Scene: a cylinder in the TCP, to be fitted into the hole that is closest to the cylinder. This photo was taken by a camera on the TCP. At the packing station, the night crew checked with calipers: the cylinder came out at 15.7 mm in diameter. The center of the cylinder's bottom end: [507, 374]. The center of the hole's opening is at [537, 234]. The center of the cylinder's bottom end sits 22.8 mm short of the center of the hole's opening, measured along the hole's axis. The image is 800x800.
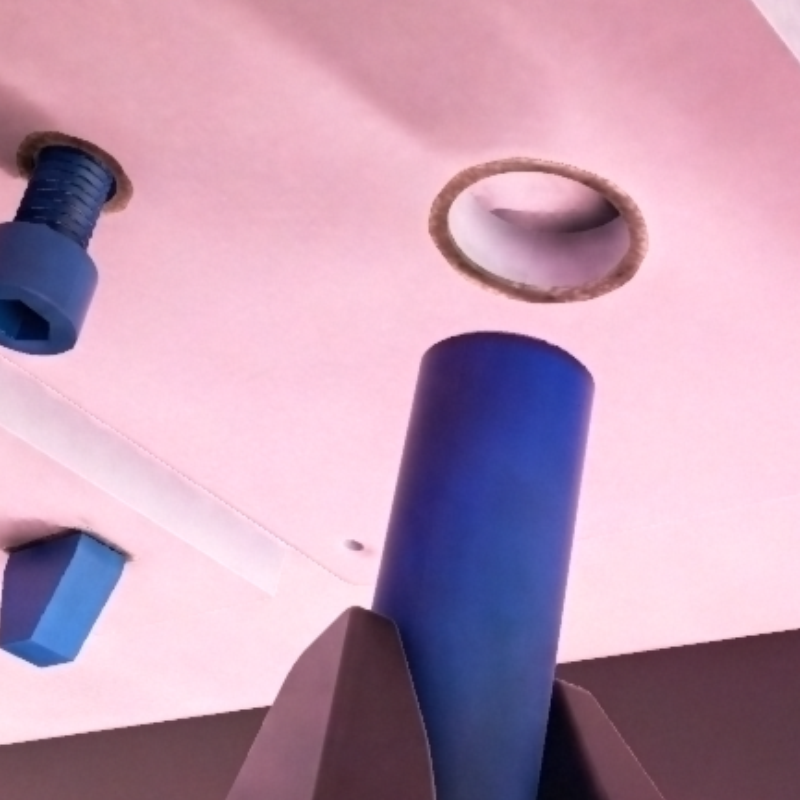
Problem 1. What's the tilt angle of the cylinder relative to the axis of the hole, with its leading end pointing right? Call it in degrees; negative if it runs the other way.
-1.0
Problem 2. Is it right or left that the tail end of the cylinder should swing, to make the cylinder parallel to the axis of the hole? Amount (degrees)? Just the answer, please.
1.0° left
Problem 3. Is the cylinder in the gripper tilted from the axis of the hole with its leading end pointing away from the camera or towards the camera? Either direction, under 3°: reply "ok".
Towards
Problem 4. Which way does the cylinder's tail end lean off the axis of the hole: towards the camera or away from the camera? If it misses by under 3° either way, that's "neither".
Away
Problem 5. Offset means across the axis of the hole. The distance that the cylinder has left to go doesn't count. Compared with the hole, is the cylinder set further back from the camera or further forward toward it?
Further forward
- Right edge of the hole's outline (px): [629, 250]
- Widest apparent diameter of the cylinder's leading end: 176 px
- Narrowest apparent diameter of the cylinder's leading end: 86 px
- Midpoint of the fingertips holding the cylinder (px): [459, 668]
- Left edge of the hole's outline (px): [446, 218]
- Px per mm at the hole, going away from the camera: 6.3
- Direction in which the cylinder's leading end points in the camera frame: [0.19, -0.89, 0.40]
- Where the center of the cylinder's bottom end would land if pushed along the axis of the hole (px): [545, 179]
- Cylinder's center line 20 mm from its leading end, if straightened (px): [469, 572]
